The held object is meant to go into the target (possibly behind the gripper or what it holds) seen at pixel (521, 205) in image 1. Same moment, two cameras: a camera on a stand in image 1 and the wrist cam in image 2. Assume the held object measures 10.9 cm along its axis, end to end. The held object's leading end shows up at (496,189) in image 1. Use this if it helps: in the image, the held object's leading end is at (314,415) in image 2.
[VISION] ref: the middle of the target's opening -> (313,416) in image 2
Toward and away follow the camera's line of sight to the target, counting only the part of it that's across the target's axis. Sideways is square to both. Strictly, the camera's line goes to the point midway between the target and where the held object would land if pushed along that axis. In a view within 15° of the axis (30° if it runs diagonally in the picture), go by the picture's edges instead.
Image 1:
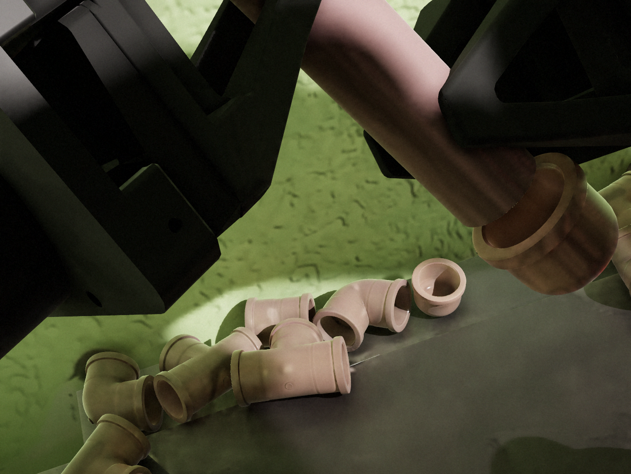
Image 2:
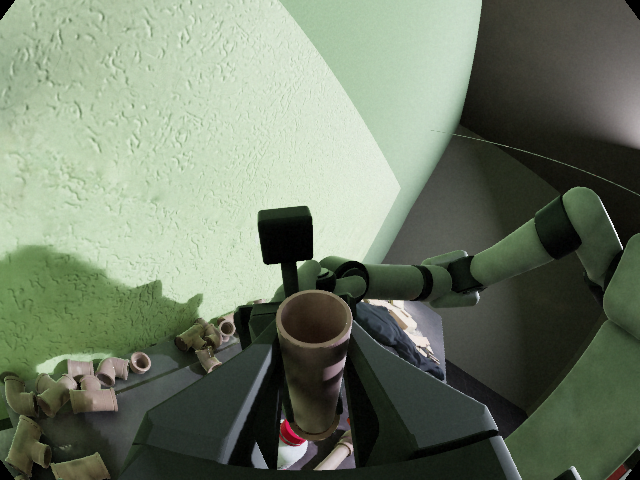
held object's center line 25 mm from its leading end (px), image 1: (437,129)
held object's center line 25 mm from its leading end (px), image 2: (314,403)
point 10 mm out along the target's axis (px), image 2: (313,412)
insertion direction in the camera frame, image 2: [-0.01, 0.78, 0.62]
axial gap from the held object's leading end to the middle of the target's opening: 9.9 mm
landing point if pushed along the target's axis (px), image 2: (314,418)
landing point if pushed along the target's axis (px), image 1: (520,210)
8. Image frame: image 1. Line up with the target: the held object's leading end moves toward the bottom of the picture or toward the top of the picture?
up
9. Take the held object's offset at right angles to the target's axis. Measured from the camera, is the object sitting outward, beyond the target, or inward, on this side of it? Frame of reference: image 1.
Inward
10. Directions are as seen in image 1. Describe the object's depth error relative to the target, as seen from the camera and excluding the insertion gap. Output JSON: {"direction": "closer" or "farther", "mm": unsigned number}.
{"direction": "closer", "mm": 1.5}
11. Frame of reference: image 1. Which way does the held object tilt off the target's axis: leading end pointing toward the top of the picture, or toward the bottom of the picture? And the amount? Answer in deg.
4° down
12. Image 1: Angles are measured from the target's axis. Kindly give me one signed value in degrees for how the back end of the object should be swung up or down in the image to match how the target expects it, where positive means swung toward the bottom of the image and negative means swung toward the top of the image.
+4°
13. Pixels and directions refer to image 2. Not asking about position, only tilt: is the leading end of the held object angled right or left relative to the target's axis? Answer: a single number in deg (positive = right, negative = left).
0
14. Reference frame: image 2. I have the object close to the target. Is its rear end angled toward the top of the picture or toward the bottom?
Top
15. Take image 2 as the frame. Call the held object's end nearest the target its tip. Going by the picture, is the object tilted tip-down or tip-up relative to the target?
tip-down
